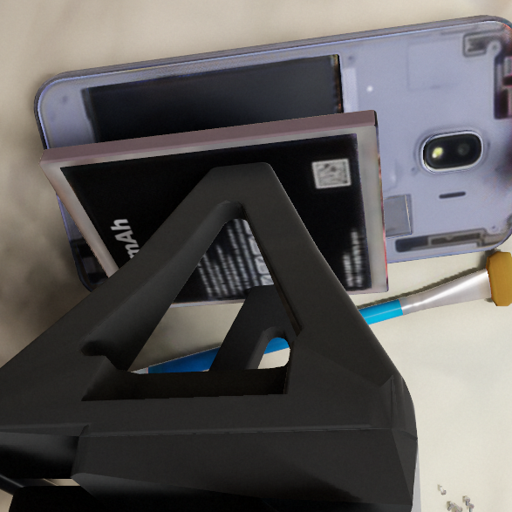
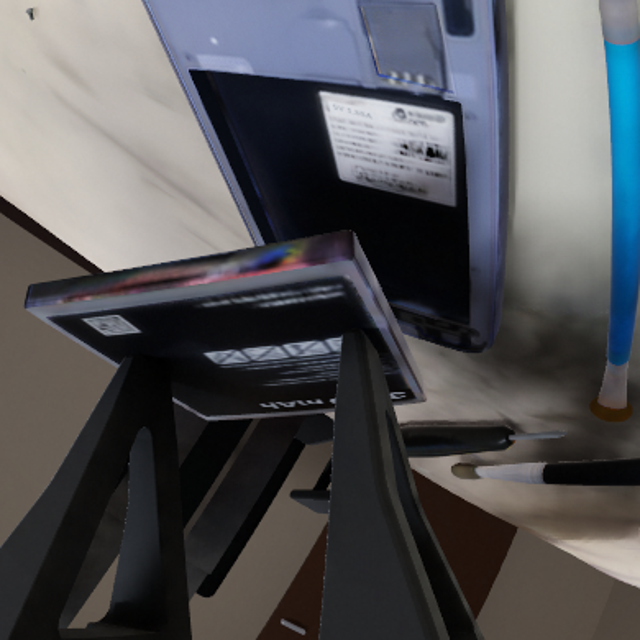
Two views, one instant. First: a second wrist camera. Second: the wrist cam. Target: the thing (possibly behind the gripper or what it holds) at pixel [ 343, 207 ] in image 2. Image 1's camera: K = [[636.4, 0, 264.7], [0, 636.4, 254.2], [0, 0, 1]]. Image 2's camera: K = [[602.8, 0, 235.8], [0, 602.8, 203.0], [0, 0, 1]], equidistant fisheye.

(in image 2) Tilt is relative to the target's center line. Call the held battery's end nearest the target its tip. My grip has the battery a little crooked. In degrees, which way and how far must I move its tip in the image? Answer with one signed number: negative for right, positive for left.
-27.0°
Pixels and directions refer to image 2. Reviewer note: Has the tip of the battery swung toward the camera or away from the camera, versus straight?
The tip has swung 6.3° away from the camera.
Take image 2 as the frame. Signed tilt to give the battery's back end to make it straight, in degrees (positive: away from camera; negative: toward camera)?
+6.3°
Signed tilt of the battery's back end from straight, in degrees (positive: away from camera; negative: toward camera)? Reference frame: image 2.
-6.3°
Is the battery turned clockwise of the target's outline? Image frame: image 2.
No.
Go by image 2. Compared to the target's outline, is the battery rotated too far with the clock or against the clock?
against
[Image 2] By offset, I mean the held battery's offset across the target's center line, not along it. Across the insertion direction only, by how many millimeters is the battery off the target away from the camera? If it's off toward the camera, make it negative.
-2 mm
